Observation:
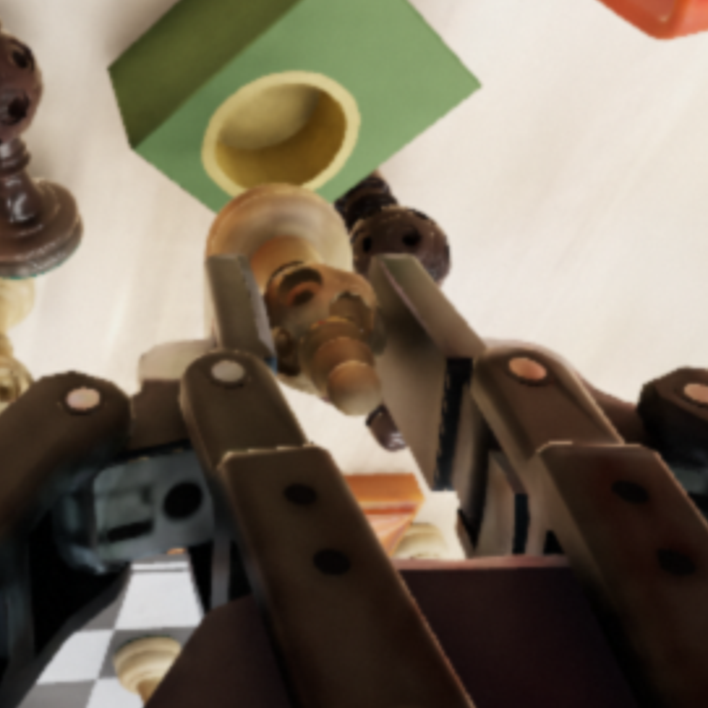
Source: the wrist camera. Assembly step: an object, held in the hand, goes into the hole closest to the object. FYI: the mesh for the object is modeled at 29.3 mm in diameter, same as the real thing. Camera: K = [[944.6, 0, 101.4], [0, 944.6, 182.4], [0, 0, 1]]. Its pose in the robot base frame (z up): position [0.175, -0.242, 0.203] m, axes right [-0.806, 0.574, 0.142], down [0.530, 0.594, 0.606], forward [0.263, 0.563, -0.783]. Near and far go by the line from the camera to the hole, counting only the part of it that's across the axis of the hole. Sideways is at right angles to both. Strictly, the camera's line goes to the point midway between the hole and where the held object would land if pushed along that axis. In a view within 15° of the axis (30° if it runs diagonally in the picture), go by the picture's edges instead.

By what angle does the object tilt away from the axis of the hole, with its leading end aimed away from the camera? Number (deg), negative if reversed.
25
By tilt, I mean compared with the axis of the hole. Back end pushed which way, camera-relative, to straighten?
Away from the camera.
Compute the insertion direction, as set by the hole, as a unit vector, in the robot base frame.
[0.00, 0.00, -1.00]
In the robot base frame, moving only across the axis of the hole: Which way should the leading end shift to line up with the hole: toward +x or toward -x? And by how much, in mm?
11.3 mm -x
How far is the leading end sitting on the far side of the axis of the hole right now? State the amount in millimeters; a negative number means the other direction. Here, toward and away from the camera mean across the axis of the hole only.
2.3
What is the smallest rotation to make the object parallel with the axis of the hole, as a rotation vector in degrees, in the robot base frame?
[-24, 7, 0]
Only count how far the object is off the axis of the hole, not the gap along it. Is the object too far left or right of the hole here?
left
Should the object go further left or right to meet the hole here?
right
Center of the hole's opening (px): [281, 140]
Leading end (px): [275, 250]
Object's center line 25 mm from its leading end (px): [299, 294]
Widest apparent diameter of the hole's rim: 137 px
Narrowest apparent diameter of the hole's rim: 104 px
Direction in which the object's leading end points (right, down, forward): [0.01, -0.25, 0.97]
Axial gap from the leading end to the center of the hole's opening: 28.6 mm
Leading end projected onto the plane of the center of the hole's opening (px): [239, 167]
